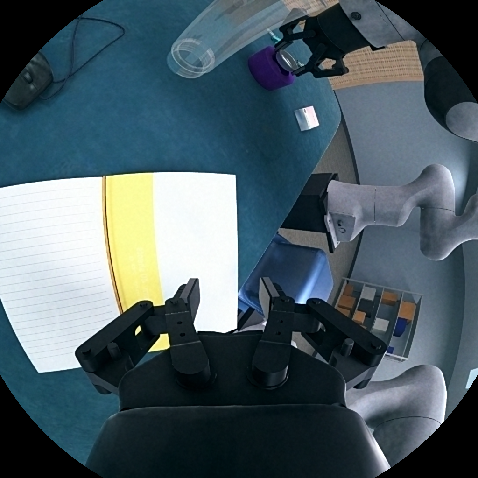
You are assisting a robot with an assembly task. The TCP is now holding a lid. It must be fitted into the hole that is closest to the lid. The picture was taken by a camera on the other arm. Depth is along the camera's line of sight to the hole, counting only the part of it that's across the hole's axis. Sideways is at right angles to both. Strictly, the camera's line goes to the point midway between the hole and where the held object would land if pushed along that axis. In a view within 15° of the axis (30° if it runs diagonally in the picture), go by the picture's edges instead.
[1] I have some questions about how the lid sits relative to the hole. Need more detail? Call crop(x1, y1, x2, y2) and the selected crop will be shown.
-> crop(230, 10, 330, 110)
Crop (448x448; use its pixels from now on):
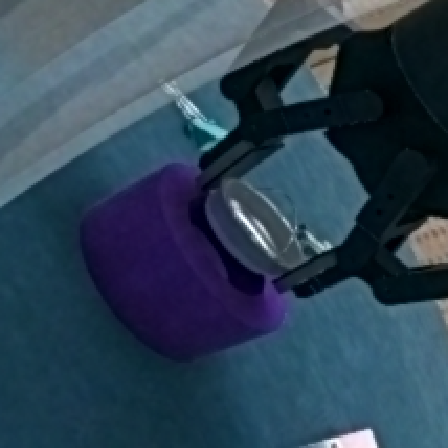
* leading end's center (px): (238, 238)
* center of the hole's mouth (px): (228, 244)
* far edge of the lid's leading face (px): (253, 232)
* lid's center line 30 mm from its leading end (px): (293, 206)
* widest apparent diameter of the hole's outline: 118 px
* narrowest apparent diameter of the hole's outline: 46 px
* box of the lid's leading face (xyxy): [203, 201, 270, 276]
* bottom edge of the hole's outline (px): (259, 294)
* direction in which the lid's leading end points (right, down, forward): [-0.62, -0.04, 0.79]
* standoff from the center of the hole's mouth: 5.3 mm
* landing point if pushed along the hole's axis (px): (228, 242)
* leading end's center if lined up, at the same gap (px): (238, 240)
